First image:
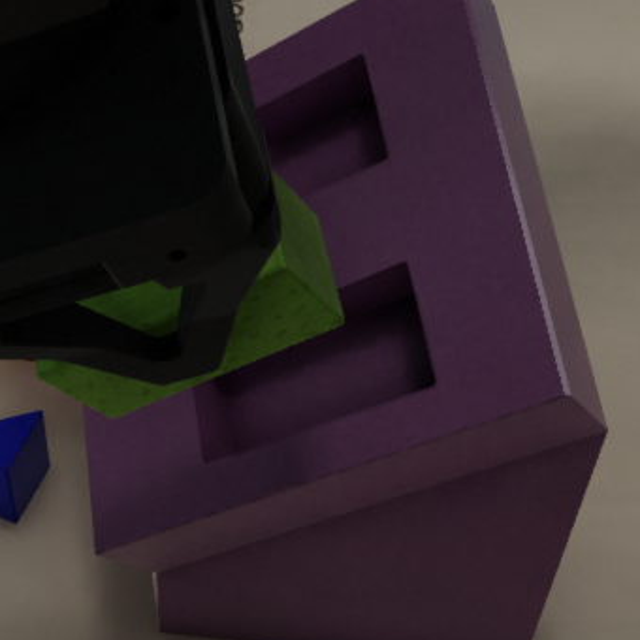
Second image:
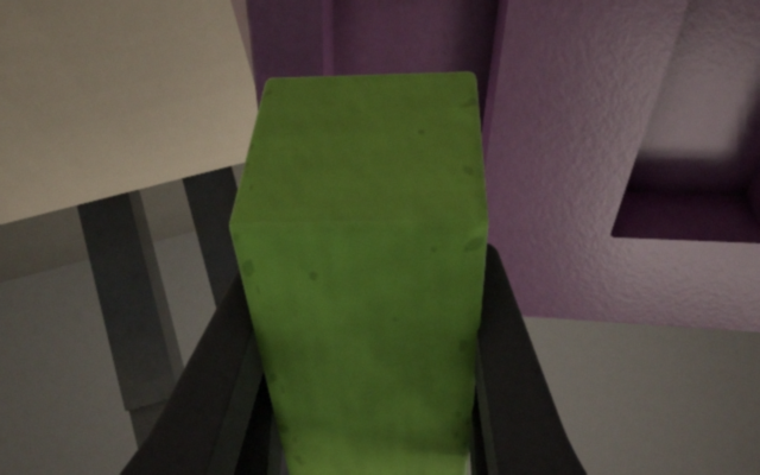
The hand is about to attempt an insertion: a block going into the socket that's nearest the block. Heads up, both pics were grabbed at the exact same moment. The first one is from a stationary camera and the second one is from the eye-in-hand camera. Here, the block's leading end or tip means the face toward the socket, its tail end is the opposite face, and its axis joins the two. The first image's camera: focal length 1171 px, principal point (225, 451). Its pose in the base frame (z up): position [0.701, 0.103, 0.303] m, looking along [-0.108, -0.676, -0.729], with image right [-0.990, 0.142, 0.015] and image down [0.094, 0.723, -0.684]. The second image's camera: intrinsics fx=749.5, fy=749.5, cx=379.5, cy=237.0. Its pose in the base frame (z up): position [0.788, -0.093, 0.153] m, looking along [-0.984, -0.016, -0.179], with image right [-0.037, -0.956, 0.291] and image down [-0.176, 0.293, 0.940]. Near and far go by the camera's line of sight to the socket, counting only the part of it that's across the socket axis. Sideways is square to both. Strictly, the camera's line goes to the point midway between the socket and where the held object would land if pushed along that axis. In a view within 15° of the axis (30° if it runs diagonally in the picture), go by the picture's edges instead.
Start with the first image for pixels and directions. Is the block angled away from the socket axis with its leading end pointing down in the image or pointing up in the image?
Down
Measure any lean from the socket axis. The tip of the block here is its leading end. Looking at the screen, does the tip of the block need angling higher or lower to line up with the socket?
Higher
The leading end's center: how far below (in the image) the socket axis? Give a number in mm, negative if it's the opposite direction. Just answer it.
2.2
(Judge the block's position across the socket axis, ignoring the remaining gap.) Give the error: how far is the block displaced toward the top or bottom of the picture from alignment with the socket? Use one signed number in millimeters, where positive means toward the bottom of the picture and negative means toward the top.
+2.2 mm
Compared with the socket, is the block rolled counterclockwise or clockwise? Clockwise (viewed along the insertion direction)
Counterclockwise
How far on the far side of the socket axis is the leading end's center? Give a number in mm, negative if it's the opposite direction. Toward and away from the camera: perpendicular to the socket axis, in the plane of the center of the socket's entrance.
-1.9
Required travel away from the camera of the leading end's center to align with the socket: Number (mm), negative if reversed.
1.9
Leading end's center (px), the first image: (213, 322)
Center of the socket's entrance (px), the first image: (302, 367)
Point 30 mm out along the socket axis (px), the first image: (238, 327)
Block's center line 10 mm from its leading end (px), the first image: (189, 305)
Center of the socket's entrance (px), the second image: (406, 98)
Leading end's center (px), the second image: (376, 235)
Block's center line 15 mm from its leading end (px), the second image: (372, 310)
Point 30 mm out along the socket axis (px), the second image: (398, 195)
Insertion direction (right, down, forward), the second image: [0.07, -0.68, 0.73]
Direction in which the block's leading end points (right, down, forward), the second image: [0.04, -0.72, 0.70]
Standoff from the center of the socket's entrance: 40.7 mm
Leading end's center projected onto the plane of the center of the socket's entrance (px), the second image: (392, 96)
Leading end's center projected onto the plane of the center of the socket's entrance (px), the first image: (303, 377)
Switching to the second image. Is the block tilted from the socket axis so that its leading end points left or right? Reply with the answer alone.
Left
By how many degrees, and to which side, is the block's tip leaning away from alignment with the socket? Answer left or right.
2 degrees, left
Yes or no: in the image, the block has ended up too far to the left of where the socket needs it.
Yes
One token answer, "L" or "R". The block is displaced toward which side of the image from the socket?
L
